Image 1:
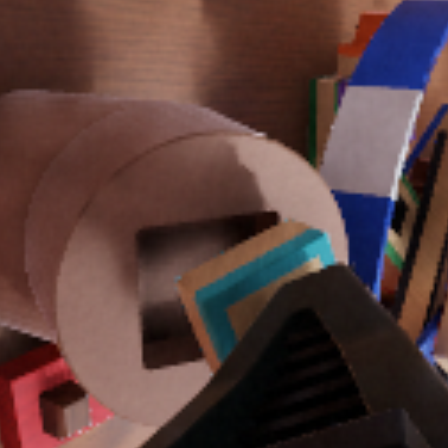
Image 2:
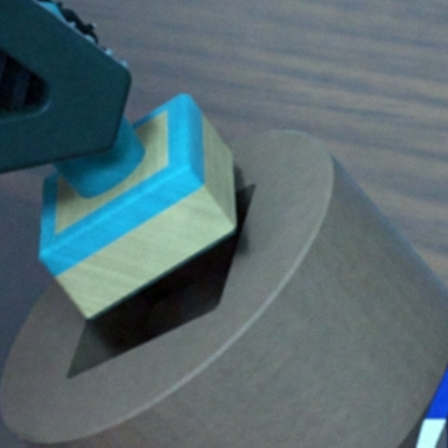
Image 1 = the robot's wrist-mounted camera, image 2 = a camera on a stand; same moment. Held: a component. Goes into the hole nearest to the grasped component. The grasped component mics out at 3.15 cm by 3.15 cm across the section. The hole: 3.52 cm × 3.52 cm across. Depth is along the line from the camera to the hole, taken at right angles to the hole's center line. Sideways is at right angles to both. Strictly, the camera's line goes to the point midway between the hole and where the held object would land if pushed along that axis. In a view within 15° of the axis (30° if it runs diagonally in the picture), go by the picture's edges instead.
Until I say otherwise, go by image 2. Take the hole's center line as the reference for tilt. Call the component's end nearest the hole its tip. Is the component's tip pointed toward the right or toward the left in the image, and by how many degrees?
Toward the left, 5°
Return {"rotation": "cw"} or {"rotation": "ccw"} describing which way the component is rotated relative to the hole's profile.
{"rotation": "ccw"}
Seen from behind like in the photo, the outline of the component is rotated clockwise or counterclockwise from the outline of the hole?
counterclockwise
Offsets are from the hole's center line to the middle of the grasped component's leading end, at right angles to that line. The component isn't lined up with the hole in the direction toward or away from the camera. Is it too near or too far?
Too near
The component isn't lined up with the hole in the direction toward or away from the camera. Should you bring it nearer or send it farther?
Farther
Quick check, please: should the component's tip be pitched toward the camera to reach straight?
No
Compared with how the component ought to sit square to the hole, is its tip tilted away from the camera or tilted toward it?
Toward it
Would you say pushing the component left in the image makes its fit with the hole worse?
No
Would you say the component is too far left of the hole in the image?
No
